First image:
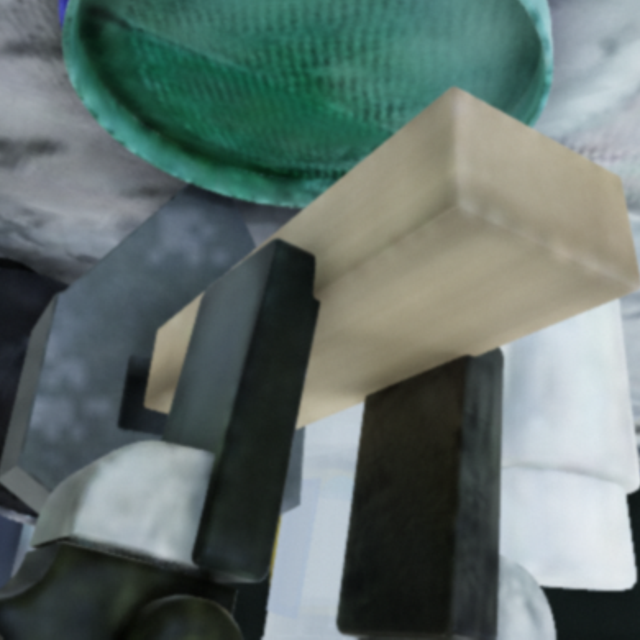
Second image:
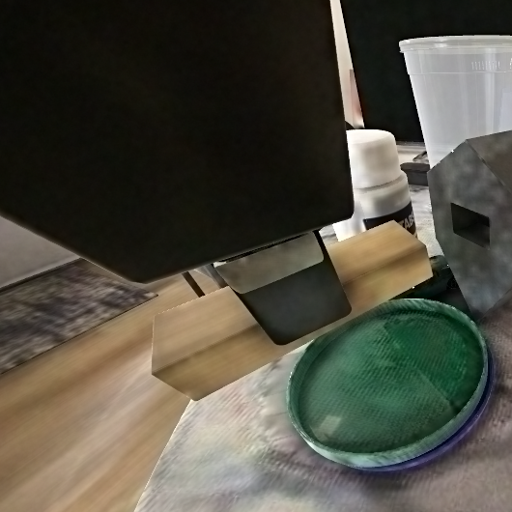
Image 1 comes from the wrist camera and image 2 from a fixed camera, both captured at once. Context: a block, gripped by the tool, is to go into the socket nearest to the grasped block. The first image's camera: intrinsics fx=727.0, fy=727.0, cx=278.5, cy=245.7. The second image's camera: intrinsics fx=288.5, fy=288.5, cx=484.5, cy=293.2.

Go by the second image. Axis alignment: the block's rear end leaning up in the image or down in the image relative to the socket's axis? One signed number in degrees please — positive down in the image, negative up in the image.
+2.2
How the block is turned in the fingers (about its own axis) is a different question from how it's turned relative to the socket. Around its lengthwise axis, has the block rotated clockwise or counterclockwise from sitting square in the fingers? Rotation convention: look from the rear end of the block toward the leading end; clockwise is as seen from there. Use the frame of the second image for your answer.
Counterclockwise
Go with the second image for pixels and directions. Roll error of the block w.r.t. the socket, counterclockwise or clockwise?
Clockwise
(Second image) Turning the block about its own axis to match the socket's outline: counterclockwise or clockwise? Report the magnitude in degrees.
Counterclockwise, 3.0 deg
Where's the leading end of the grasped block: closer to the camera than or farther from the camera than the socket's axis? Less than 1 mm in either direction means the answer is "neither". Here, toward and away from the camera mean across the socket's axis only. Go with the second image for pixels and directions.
Closer
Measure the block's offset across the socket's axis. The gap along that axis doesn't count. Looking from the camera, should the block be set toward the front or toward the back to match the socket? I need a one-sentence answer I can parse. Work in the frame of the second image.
It should be set toward the back.
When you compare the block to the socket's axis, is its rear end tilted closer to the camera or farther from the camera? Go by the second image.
Farther
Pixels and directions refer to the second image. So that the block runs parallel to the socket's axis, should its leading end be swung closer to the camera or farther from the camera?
Farther
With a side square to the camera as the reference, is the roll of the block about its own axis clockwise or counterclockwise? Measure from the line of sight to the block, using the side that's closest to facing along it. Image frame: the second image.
Clockwise
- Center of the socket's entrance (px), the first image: (181, 401)
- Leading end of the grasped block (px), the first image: (214, 385)
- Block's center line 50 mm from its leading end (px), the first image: (387, 283)
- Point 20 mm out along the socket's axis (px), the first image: (215, 384)
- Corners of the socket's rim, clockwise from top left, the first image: (129, 354), (240, 377), (233, 447), (116, 428)
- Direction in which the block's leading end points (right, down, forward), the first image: [-0.51, 0.41, 0.76]
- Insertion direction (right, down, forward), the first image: [-0.44, 0.35, 0.83]
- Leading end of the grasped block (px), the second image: (413, 247)
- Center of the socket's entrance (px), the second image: (469, 225)
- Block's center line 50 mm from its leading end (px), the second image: (275, 310)
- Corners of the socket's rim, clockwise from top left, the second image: (450, 201), (489, 217), (489, 250), (453, 232)
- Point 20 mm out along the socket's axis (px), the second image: (435, 240)
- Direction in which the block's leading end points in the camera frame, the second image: [0.77, -0.47, 0.43]
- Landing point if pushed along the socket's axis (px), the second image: (476, 221)
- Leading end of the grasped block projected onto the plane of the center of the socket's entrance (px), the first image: (157, 414)
